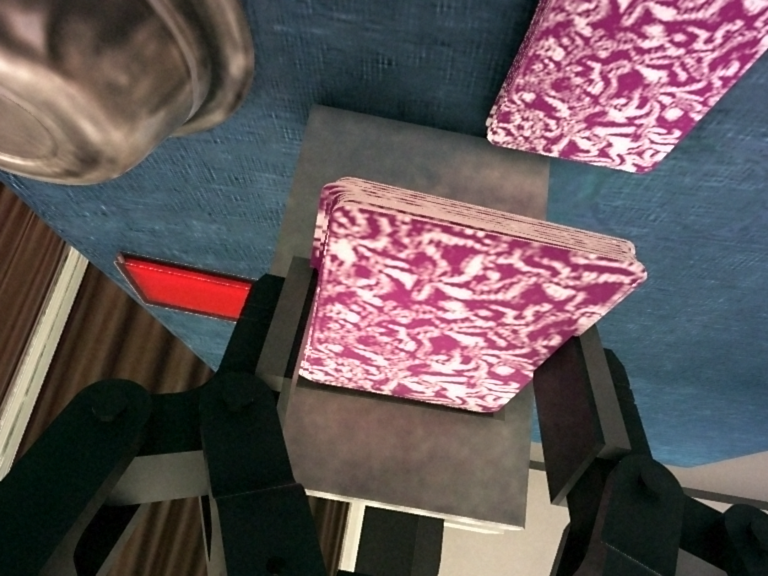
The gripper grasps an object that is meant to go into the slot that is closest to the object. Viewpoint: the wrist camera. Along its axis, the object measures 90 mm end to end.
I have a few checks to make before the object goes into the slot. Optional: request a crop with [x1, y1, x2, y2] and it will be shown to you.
[200, 150, 550, 500]
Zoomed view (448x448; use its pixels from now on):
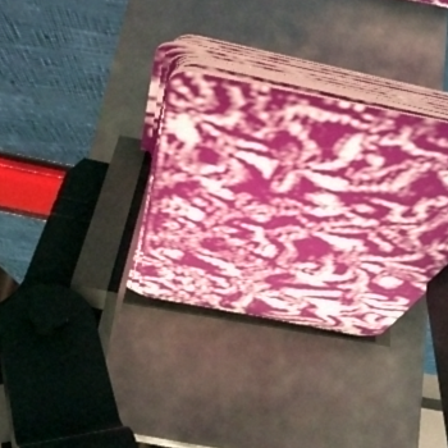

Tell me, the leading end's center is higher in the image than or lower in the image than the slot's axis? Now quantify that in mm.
lower, 0.5 mm

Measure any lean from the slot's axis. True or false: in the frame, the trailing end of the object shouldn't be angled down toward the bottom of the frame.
False

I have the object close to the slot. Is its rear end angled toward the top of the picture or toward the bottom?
Top

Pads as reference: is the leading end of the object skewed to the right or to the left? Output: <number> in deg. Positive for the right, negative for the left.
-1

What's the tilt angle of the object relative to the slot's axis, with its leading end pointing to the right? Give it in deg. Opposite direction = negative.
-4

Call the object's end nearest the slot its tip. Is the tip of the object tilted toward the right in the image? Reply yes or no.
no

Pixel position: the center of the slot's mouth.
[245, 303]

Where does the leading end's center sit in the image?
[247, 303]

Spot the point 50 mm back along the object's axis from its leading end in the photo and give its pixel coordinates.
[302, 213]

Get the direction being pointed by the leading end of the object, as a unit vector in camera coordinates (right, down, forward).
[-0.18, 0.47, 0.86]

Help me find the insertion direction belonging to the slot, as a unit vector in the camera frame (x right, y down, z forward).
[-0.11, 0.35, 0.93]

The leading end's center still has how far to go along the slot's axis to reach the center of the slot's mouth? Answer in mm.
Unclear from nearly end-on: about 0 to 16 mm. A side view would help.

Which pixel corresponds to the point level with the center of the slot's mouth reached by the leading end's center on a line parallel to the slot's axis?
[247, 305]

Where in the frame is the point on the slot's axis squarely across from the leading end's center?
[246, 301]
